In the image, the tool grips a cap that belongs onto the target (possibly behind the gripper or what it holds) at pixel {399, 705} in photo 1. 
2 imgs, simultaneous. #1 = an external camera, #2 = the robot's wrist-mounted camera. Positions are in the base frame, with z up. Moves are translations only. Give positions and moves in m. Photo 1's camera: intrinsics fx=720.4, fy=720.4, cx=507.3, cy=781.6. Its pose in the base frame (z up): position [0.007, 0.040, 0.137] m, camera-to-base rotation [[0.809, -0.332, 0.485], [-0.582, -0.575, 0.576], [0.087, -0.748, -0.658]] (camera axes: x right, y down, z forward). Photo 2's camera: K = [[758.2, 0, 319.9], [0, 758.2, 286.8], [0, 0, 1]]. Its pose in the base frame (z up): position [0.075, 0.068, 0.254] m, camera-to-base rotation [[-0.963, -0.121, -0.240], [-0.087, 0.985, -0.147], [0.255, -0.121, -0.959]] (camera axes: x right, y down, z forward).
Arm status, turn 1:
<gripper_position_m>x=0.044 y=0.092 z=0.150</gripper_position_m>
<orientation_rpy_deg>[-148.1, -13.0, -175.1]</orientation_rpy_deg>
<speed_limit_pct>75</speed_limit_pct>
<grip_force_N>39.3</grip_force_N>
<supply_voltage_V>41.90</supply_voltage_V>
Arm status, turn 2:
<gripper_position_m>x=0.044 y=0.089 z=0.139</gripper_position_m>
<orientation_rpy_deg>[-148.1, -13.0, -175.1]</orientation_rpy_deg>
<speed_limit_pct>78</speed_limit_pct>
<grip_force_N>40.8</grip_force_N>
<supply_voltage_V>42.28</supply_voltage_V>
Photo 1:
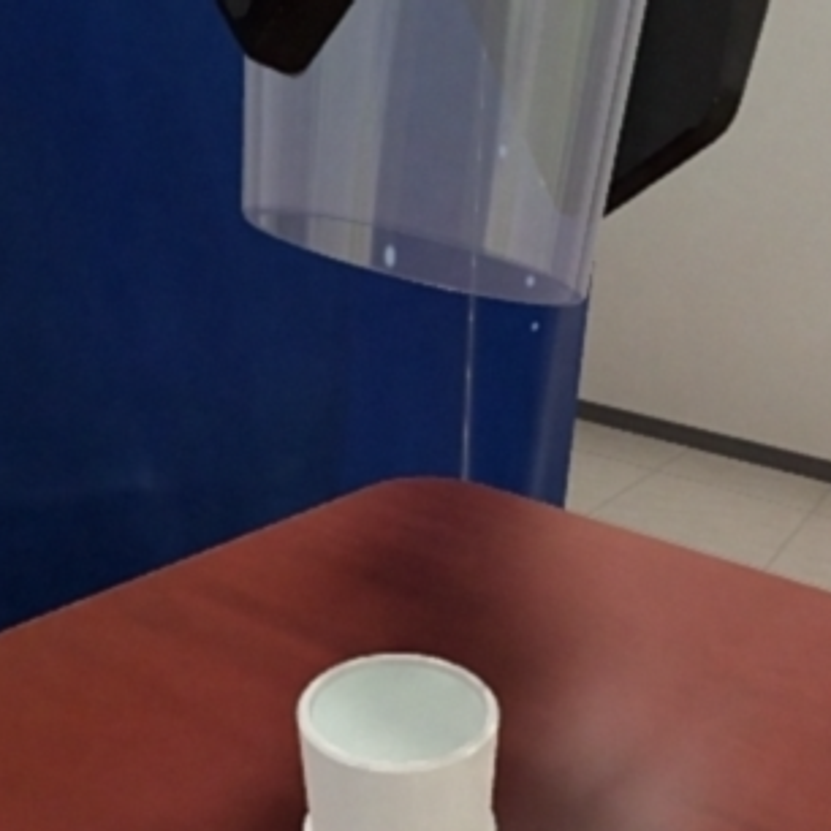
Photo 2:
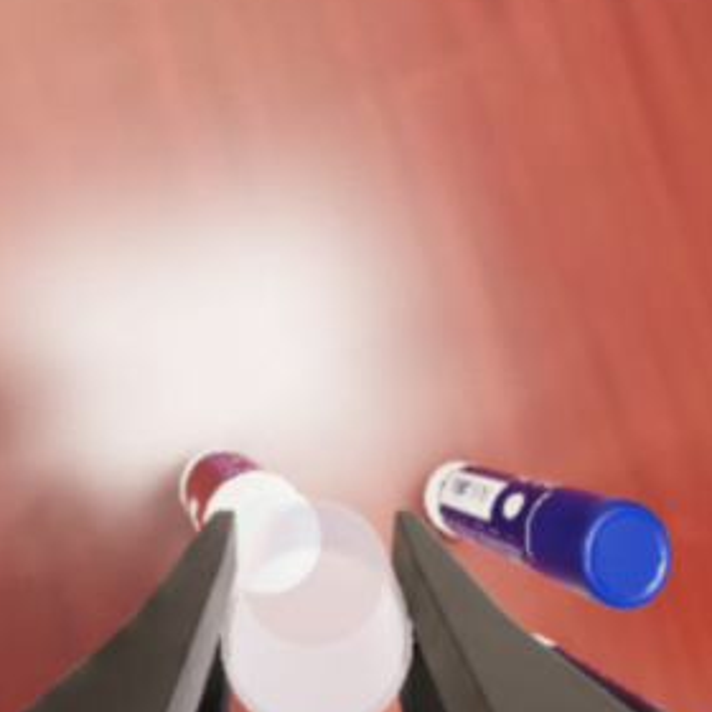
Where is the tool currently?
x=0.044 y=0.089 z=0.139
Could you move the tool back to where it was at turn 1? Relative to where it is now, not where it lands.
x=0.000 y=0.003 z=0.011
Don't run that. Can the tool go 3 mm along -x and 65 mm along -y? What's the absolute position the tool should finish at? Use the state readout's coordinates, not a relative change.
x=0.041 y=0.024 z=0.139
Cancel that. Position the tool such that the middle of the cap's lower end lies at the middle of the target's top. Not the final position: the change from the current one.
x=-0.001 y=0.002 z=-0.041
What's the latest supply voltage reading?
42.28 V
